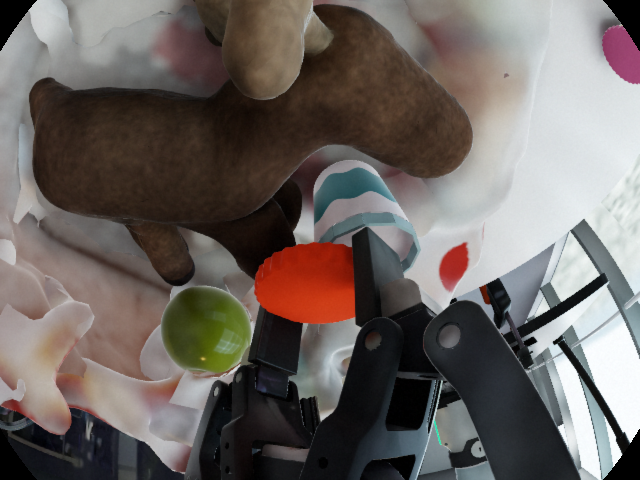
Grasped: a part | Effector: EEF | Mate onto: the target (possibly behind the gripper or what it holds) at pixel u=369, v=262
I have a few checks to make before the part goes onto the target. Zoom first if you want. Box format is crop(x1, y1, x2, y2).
crop(170, 100, 540, 470)
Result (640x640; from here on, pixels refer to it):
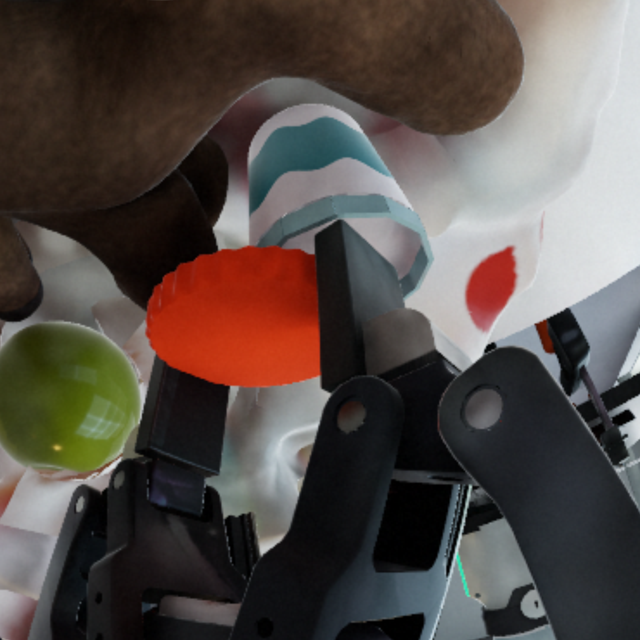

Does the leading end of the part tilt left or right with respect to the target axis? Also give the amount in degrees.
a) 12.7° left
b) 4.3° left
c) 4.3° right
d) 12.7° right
c

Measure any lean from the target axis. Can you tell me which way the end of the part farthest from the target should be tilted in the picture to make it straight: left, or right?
Right

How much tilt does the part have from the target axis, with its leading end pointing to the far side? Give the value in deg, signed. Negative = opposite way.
-0.3

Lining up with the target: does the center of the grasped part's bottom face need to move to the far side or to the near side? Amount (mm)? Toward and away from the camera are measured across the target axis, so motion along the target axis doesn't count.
1.0 mm to the near side
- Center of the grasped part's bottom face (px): (257,315)
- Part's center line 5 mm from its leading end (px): (258,333)
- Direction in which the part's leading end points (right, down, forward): [-0.03, -0.74, 0.67]
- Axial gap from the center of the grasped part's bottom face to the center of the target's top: 4.4 mm
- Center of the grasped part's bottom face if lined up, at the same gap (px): (348,295)
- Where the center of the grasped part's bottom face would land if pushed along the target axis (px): (256,300)
